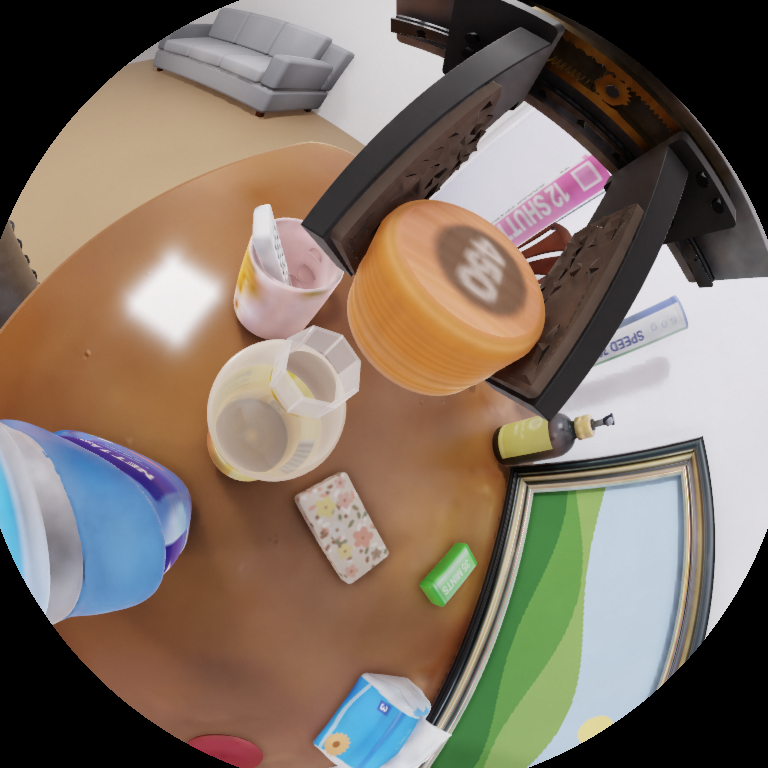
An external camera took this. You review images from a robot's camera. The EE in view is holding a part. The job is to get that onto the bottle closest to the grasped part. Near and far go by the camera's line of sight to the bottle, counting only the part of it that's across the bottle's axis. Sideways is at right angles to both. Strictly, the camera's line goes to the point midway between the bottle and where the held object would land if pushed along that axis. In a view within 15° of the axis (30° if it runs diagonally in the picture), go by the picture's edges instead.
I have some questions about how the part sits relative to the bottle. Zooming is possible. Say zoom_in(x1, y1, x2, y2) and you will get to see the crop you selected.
zoom_in(220, 170, 540, 490)
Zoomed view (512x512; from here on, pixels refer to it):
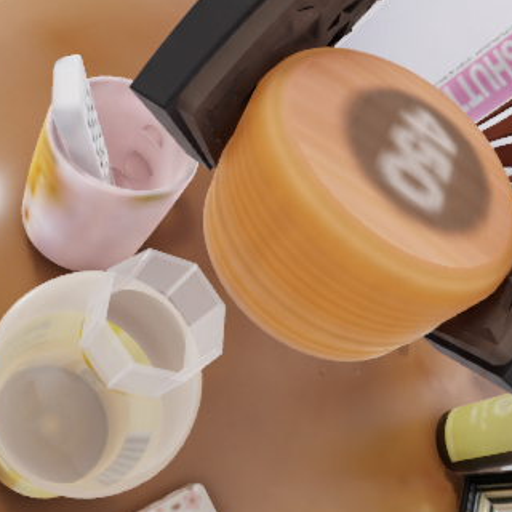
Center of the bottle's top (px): [165, 312]
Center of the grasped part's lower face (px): [328, 238]
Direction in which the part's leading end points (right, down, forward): [-0.32, 0.29, 0.90]
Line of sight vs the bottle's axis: 32°
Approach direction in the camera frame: [-0.56, 0.30, 0.77]
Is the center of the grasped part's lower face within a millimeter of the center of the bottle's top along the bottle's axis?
No
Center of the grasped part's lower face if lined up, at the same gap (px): [289, 202]
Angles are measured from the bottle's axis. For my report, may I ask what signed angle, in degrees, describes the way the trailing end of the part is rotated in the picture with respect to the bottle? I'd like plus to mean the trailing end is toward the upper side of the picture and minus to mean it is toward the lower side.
+9°
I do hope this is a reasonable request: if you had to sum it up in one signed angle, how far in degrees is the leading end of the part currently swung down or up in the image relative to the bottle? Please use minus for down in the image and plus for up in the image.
-9°
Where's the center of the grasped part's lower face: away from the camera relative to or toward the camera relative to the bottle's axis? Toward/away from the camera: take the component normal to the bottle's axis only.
Away
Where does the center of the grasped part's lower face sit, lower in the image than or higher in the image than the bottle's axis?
Lower
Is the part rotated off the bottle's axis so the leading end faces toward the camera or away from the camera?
Away
